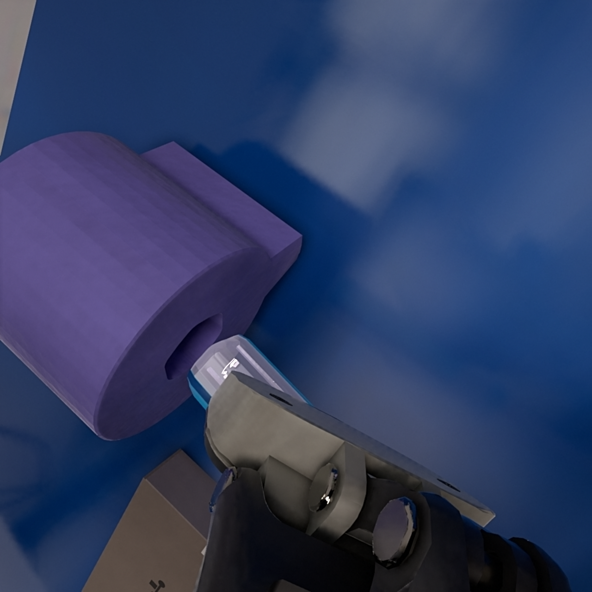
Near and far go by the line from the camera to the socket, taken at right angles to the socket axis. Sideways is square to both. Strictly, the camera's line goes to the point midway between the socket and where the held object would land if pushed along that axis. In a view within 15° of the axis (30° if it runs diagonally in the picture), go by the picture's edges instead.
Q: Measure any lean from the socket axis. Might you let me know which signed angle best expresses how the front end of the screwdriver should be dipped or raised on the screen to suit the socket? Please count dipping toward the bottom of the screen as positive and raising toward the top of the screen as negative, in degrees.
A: +7°
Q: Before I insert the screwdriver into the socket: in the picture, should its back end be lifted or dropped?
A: Lifted
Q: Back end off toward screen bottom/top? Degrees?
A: Toward screen bottom, 7°
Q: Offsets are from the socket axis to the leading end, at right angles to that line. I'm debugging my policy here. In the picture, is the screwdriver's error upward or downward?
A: Upward
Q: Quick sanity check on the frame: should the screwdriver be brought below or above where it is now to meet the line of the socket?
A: Below
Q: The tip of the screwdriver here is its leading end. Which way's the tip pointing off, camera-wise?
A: Away from the camera.
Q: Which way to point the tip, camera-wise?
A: Toward the camera.
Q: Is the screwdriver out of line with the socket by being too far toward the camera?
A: No
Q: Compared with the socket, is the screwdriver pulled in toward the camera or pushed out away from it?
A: Pushed out
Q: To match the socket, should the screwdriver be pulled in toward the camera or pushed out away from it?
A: Pulled in
